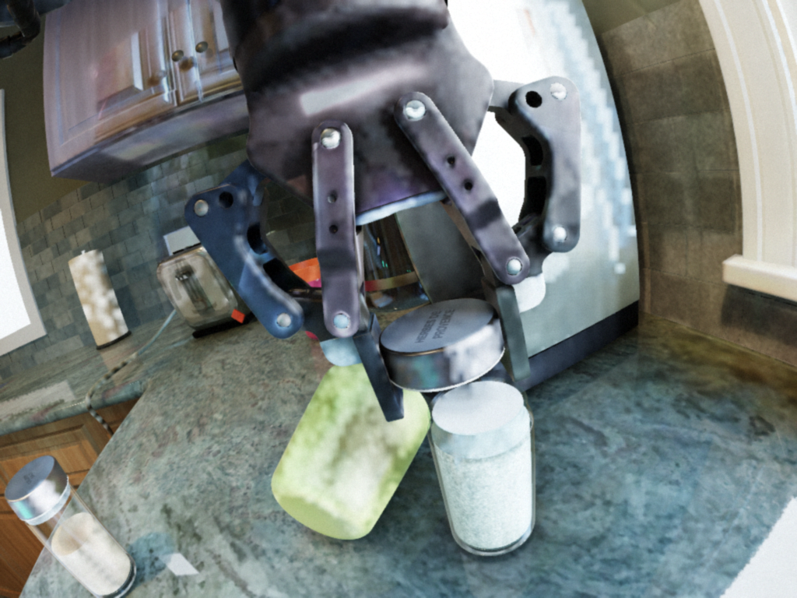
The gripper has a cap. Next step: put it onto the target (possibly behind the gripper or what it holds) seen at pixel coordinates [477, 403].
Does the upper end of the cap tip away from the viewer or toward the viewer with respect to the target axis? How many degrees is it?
0°
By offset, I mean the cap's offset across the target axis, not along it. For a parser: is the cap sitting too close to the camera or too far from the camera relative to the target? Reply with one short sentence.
It is too far from the camera.
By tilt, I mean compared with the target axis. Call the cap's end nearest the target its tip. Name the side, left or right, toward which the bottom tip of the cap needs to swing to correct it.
left
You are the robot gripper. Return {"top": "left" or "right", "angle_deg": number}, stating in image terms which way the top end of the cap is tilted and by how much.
{"top": "left", "angle_deg": 3}
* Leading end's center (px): (445, 357)
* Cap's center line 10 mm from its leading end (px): (439, 333)
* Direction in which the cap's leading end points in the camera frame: [0.28, 0.92, 0.28]
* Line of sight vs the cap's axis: 63°
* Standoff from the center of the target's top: 22 mm
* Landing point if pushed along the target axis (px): (455, 405)
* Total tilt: 3°
